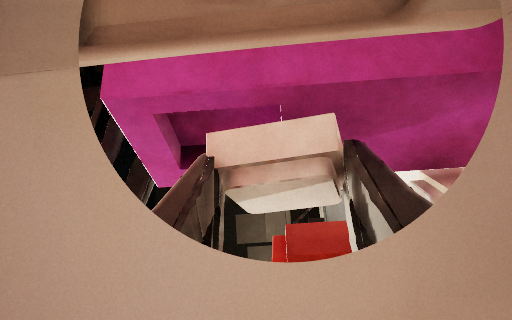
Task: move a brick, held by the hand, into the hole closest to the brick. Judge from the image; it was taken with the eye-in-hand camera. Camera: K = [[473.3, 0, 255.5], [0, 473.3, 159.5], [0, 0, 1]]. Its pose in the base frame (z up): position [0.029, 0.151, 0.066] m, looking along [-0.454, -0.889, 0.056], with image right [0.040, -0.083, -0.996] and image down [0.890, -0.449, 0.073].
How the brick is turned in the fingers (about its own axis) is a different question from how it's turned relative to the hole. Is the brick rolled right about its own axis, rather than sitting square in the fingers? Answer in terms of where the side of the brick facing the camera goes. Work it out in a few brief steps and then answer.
Across its leading end, its midline runs from [225, 154] to [341, 137]
Square in the fingers, that would run from [223, 151] to [341, 141]
So it's rolled about 9° left
=> No
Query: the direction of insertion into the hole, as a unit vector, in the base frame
[-1.00, 0.00, 0.00]
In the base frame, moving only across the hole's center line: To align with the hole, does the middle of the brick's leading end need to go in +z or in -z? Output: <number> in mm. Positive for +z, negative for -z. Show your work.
Move right ≈ -15.8 mm, along [0.00, -0.07, -1.00]
Move away from the camera ≈ 6.3 mm, along [0.00, -1.00, 0.07]
z: -15.8 × -1.0 + 6.3 × 0.07 = 16.2 mm
=> +16.2
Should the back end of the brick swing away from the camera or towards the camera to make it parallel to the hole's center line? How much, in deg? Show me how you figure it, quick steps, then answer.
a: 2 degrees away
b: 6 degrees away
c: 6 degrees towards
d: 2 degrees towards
If it were straight, the brick would be seen about 62° from end-on
It's seen about 68° from end-on
Its back end leans 68 - 62 = 6° away from the camera, so its leading end points towards the camera
=> c
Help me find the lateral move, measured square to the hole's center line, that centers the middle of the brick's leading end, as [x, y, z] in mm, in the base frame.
[0.0, -5.1, 16.2]
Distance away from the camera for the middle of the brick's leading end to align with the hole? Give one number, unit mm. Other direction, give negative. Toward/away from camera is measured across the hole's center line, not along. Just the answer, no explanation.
+6.3
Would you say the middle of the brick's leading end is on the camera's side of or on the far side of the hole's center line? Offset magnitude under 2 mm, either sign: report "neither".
Camera's side
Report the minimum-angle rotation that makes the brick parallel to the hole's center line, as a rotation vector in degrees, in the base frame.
[0, 0, 6]
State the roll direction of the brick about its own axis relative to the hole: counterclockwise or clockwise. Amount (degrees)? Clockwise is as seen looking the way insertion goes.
Counterclockwise, 11 degrees
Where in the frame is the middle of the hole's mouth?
[224, 140]
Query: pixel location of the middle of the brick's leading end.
[281, 146]
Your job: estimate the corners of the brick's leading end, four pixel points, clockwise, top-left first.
[205, 133], [334, 112], [346, 157], [242, 172]
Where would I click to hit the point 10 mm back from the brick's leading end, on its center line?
[284, 181]
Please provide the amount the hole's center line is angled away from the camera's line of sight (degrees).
61 degrees
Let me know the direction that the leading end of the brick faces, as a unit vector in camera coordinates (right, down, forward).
[-0.05, -0.93, 0.35]
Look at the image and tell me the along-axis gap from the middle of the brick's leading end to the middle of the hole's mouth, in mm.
5.9 mm
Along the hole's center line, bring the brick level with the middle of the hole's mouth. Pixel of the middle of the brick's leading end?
[280, 127]
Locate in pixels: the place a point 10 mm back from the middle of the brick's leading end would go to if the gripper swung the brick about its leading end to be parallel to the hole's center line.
[284, 180]
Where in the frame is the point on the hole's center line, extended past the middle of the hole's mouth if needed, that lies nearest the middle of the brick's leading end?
[224, 159]
